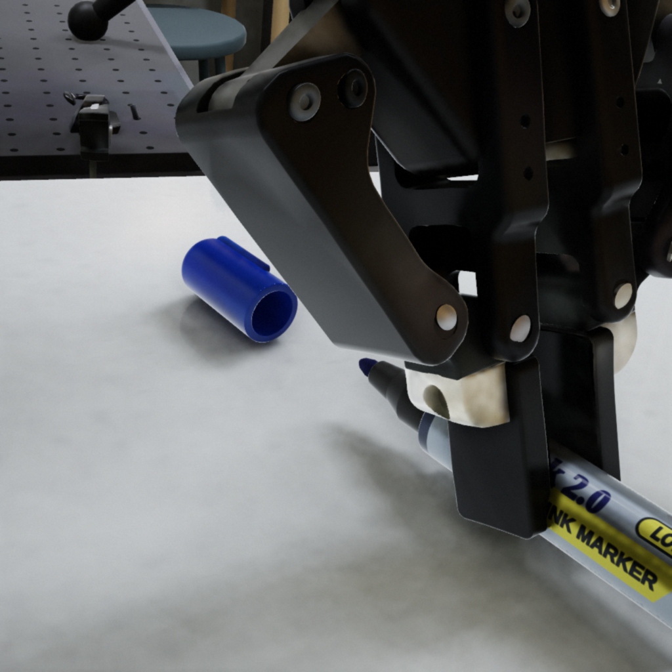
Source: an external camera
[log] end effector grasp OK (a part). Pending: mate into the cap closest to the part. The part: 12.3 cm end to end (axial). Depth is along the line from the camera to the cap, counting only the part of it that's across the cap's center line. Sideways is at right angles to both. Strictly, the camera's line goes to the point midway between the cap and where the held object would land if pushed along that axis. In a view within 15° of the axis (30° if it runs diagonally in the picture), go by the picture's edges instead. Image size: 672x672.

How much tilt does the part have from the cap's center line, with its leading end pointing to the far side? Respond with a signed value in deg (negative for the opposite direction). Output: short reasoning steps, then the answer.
If it were straight, the part would be seen about 52° from end-on
It's seen about 50° from end-on
Its tail end leans 52 - 50 = 2° to the near side, so its leading end points to the far side
Answer: 2
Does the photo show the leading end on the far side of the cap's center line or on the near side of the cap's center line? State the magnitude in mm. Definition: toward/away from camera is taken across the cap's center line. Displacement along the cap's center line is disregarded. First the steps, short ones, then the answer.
Leading end at [360, 361], cap at [272, 313]
Gap along the axis ≈ 33.9 mm
Pushed straight in, it lands at [280, 303]
Its miss has a component of 0.4 px to the far side
Scale that way ≈ 2.55 px/mm
Offset = 0.4 / 2.55 = 0.2 mm
Answer: far side, 0.2 mm
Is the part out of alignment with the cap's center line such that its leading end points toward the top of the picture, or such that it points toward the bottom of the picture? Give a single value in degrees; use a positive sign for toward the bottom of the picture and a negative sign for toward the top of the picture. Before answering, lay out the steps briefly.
Leading end at [360, 361]
50 mm back along its center line: [506, 459]
If it were straight, that would be at [506, 466]
The difference has a component of 5.6 px toward the top of the picture
At about 4.58 px/mm, that's 5.6 / 4.58 = 1.2 mm
Its tail end leans asin(1.2 / 50) = 1° that way, so its leading end points toward the bottom of the picture
Answer: 1
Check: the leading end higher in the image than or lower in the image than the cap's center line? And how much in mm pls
higher, 3.5 mm
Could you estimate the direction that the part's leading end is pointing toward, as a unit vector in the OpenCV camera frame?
[-0.62, -0.41, 0.66]
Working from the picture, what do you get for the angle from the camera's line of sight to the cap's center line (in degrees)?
46°
